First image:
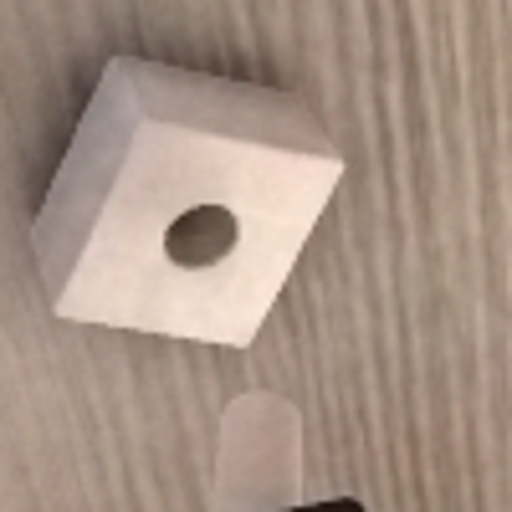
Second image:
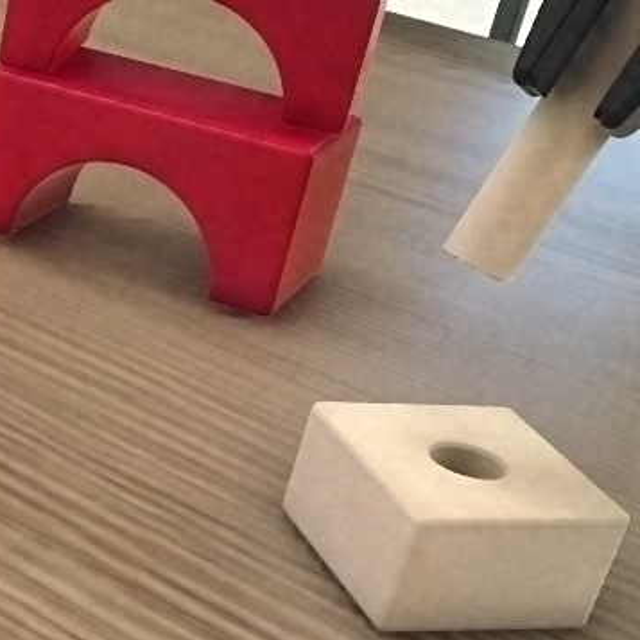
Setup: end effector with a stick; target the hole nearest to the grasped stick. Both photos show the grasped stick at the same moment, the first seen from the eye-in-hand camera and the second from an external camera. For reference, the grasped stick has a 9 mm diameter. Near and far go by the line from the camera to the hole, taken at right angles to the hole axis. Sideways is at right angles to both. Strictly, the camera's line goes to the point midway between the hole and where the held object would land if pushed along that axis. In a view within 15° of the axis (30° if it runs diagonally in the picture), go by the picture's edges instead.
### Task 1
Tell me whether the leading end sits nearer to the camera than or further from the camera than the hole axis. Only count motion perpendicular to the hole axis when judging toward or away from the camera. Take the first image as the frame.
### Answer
further
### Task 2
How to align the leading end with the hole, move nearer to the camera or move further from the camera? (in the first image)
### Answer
nearer
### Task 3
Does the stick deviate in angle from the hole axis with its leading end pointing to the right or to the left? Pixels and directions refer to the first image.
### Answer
right
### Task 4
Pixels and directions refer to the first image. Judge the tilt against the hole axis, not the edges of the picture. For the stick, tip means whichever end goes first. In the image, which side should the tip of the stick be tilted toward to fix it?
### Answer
Left
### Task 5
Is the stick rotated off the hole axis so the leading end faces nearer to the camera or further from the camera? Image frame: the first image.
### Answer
further
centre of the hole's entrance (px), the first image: (202, 238)
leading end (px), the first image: (261, 421)
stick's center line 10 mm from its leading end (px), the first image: (257, 488)
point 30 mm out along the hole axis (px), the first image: (283, 415)
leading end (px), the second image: (474, 267)
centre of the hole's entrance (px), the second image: (469, 458)
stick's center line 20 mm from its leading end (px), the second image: (574, 118)
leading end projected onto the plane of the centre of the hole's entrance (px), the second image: (418, 431)
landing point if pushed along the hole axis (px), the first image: (202, 287)
